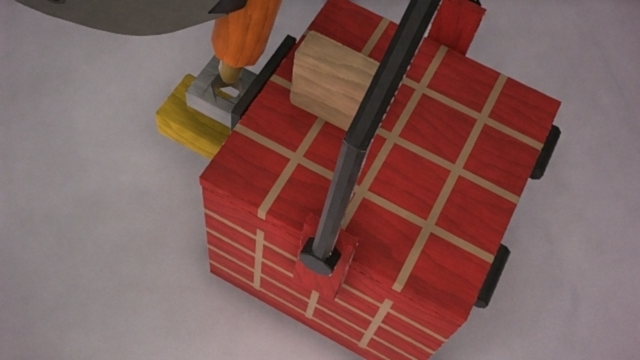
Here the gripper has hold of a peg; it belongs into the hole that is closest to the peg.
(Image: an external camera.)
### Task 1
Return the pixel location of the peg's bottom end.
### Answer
[228, 78]

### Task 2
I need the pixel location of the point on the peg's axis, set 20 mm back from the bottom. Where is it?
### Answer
[240, 36]

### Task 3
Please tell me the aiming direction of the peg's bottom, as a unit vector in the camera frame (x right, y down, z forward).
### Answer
[-0.27, 0.41, 0.87]

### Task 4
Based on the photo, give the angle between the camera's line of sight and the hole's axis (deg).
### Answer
36

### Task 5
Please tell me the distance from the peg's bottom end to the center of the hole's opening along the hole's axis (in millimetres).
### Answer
3.2

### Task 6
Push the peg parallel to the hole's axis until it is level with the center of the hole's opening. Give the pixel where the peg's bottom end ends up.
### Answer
[228, 85]

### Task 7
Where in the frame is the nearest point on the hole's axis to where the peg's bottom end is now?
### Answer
[227, 78]

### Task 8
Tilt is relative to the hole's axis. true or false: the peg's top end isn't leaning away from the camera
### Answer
true

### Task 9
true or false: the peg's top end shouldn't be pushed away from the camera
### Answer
false

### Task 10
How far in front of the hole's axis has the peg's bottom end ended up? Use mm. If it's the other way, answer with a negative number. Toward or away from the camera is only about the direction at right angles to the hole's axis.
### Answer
0.1

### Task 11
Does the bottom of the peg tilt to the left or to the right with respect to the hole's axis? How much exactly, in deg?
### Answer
10° left

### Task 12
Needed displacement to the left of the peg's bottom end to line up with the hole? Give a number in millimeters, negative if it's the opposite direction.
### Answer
0.1
